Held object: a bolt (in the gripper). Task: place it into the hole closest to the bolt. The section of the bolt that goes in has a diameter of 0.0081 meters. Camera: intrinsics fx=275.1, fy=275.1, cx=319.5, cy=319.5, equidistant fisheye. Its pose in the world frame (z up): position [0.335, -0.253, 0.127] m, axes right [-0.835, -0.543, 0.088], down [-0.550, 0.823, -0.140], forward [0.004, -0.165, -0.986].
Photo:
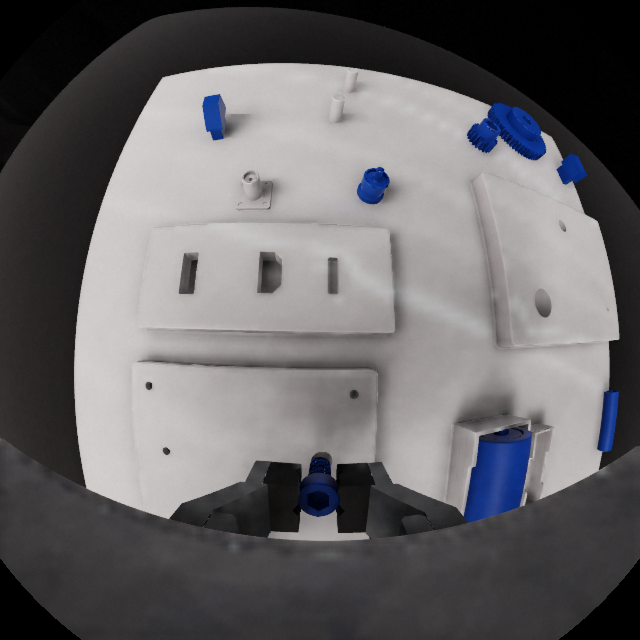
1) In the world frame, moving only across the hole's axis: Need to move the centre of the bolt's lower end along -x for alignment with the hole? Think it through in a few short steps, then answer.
Move right ≈ 1.1 mm, along [-0.69, -0.72, 0.00]
Move farther from the camera ≈ 1.9 mm, along [-0.72, 0.69, 0.00]
x: 1.1 × -0.69 + 1.9 × -0.72 = -2.1 mm
Answer: yes
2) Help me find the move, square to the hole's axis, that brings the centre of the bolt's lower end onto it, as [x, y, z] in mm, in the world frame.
[-2.1, 0.5, 0.0]
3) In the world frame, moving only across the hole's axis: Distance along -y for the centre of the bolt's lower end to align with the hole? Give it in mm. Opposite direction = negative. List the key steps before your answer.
Move right ≈ 1.1 mm, along [-0.69, -0.72, 0.00]
Move farther from the camera ≈ 1.9 mm, along [-0.72, 0.69, 0.00]
y: 1.1 × -0.72 + 1.9 × 0.69 = 0.5 mm
Answer: -0.5
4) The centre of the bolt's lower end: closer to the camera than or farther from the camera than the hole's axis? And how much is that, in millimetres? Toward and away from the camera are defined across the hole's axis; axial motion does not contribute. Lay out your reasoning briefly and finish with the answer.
Leading end at (320, 465), hole at (321, 461)
Gap along the axis ≈ 8.5 mm
Pushed straight in, it lands at (318, 458)
Its miss has a component of 4.0 px closer to the camera
Scale that way ≈ 2.12 px/mm
Offset = 4.0 / 2.12 = 1.9 mm
Answer: closer, 1.9 mm
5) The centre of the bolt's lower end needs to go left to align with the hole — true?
no
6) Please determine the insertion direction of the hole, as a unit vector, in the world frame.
[0.00, 0.00, -1.00]
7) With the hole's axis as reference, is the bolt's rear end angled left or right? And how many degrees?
left, 6°
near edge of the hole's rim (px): (319, 452)
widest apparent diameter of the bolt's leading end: 21 px
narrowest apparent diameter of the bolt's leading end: 18 px
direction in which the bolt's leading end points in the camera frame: [0.02, 0.13, 0.99]
